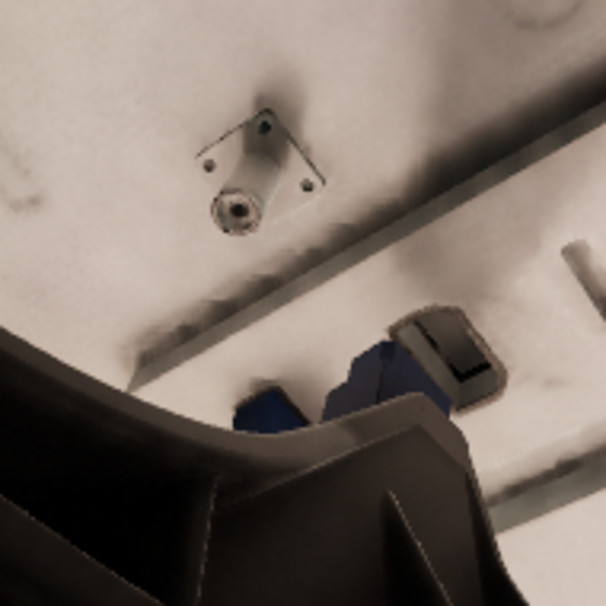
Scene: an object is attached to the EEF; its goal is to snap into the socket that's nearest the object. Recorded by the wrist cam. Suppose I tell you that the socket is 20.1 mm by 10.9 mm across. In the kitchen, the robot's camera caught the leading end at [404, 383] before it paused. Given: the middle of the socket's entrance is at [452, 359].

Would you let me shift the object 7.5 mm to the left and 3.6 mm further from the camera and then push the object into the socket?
Not yet. That move goes the wrong way. Turn the object 5° clockwise, as seen from its rear end. Shift the object 7.5 mm to the right and 3.6 mm further from the camera. Then push it straight in.
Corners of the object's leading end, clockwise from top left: [351, 359], [390, 334], [457, 405], [418, 428]
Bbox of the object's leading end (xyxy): [351, 334, 457, 428]
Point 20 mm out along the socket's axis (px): [445, 430]
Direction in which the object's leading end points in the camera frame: [0.11, -0.48, 0.87]
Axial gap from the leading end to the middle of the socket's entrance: 13.7 mm
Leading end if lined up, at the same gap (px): [448, 406]
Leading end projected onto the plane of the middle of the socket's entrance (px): [412, 337]
